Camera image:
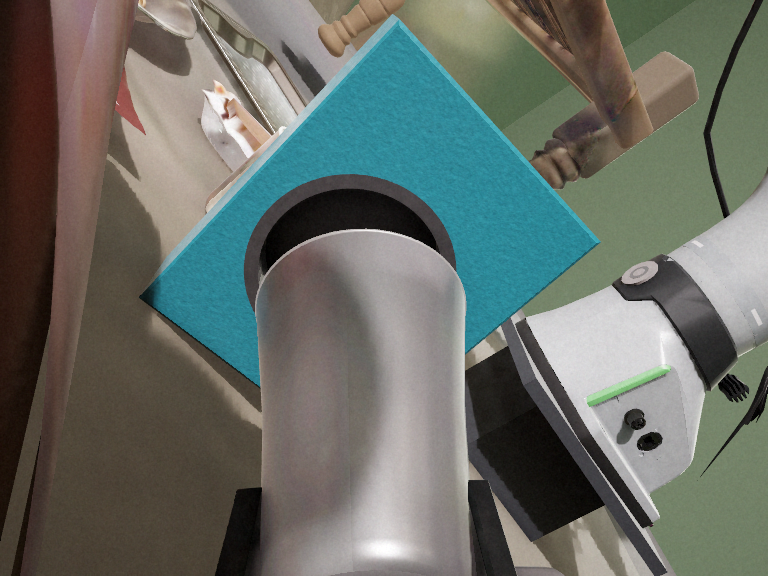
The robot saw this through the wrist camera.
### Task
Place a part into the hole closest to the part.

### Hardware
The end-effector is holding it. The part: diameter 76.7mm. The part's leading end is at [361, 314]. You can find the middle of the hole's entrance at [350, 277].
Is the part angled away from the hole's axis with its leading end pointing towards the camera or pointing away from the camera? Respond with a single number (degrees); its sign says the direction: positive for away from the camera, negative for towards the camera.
-15
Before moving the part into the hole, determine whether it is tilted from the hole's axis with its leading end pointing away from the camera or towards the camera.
towards
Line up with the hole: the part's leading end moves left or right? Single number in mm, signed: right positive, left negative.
-4
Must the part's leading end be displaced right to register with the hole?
no
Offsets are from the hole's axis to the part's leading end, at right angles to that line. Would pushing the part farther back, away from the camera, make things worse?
No
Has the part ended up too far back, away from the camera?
No
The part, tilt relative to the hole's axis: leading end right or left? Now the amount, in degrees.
1 deg left
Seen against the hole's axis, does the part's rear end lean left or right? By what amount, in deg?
1 deg right
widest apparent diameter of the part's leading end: 211 px
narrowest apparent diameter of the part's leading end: 155 px
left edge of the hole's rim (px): [258, 278]
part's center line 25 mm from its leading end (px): [362, 364]
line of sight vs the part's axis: 43 deg
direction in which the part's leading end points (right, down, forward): [-0.05, -0.65, 0.76]
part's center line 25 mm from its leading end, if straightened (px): [362, 349]
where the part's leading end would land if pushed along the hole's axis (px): [360, 270]
